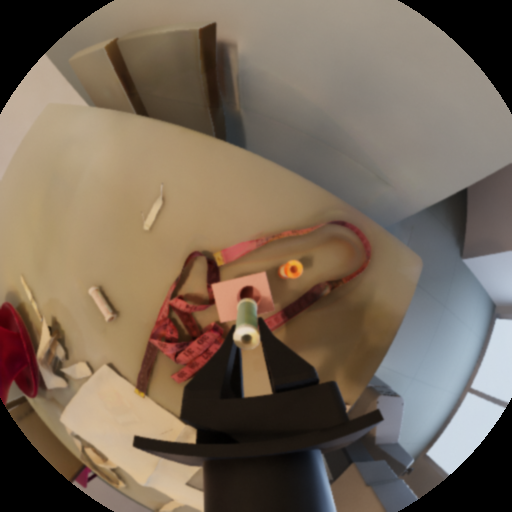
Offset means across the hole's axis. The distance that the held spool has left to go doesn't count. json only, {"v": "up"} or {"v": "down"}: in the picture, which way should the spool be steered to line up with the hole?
{"v": "up"}
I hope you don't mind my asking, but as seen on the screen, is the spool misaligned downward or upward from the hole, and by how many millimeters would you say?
Downward, 7 mm
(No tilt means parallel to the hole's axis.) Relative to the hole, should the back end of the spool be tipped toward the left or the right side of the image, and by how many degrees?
Toward the left side, 2 degrees
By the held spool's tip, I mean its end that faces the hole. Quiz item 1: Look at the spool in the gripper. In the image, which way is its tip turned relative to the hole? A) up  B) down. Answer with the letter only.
A
